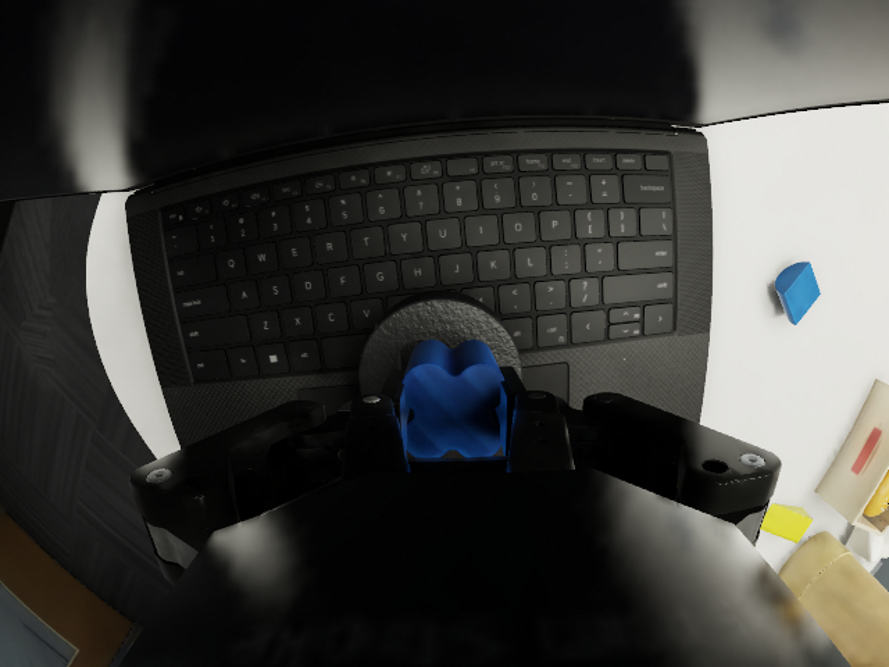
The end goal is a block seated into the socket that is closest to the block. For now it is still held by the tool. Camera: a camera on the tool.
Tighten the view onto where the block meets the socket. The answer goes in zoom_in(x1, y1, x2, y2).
zoom_in(380, 290, 560, 470)
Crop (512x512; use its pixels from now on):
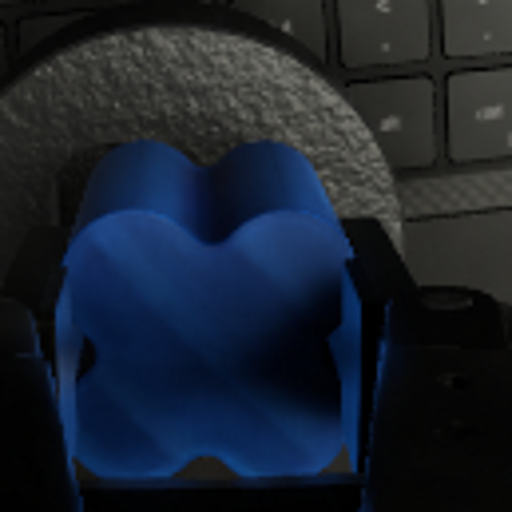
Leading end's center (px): [203, 254]
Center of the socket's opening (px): [172, 258]
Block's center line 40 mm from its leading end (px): [209, 349]
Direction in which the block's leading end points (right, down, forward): [0.00, -0.18, 0.98]
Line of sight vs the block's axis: 17°
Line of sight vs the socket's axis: 22°
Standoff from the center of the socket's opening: 16 mm
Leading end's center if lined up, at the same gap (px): [174, 295]

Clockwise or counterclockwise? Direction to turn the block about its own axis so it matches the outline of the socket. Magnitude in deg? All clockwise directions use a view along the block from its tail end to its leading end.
Counterclockwise, 1°

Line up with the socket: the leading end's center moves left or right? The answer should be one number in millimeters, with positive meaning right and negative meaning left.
-5

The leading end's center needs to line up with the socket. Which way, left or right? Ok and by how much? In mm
Left, 5 mm

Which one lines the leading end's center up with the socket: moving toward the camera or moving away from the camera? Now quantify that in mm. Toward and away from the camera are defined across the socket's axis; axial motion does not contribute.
Away, 6 mm

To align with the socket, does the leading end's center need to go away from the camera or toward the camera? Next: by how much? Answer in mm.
Away, 6 mm

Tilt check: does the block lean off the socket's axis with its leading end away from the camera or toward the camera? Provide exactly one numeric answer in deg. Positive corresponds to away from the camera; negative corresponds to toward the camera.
5

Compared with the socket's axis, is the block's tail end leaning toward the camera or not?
Yes

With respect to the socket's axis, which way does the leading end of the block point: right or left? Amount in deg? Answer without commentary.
Right, 1°
